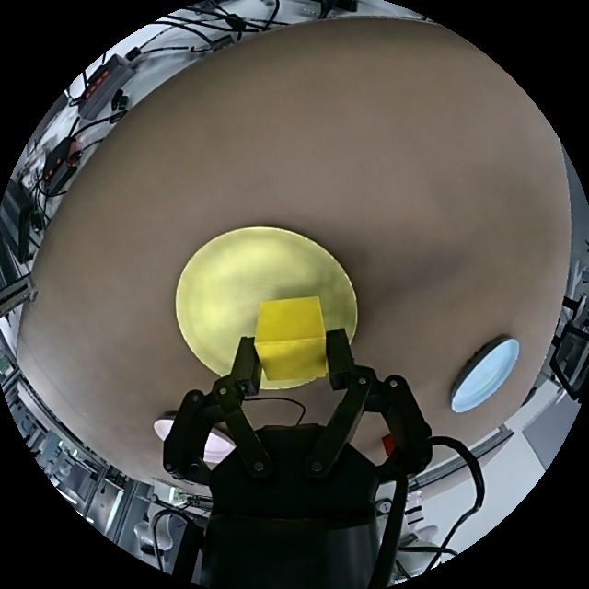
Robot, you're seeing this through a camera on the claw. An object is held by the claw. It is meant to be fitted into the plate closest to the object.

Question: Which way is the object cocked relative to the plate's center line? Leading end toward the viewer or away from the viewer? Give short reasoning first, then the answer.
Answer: Leading end at (292, 319)
30 mm back along its center line: (292, 344)
If it were straight, that would be at (292, 338)
The difference has a component of 6.1 px away from the viewer
At about 1.01 px/mm, that's 6.1 / 1.01 = 6.0 mm
Its rear end leans asin(6.0 / 30) = 12° that way, so its leading end points toward the viewer
Final answer: toward
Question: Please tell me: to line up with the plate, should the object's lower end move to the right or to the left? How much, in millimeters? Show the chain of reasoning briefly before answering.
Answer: Leading end at (292, 319), plate at (262, 325)
Gap along the axis ≈ 7.0 mm
Pushed straight in, it lands at (292, 316)
Its miss has a component of 28.9 px to the right
Scale that way ≈ 1.05 px/mm
Offset = 28.9 / 1.05 = 27.5 mm
Final answer: 27.5 mm left
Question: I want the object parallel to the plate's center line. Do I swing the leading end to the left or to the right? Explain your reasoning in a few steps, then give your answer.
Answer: Leading end at (292, 319)
30 mm back along its center line: (292, 344)
If it were straight, that would be at (292, 338)
The difference has a component of 1.8 px to the right
At about 1.25 px/mm, that's 1.8 / 1.25 = 1.4 mm
Its rear end leans asin(1.4 / 30) = 3° that way, so its leading end points to the left
Final answer: right
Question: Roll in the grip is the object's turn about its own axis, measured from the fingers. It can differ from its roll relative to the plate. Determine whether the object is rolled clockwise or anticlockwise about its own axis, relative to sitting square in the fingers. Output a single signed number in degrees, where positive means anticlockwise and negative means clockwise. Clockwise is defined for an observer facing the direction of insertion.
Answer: -1
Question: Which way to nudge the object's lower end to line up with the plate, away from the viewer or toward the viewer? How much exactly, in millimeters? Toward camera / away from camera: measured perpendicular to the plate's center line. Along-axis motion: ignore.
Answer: 15.0 mm away
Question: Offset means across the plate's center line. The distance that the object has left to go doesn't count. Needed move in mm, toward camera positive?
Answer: -15.0 mm
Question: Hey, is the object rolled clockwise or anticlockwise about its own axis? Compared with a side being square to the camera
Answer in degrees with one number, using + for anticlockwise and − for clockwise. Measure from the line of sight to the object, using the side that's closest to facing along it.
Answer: 6
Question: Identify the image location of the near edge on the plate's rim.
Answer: (273, 229)
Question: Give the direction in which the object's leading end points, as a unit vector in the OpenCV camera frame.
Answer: [-0.02, -0.58, 0.82]
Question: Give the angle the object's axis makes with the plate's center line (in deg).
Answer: 12
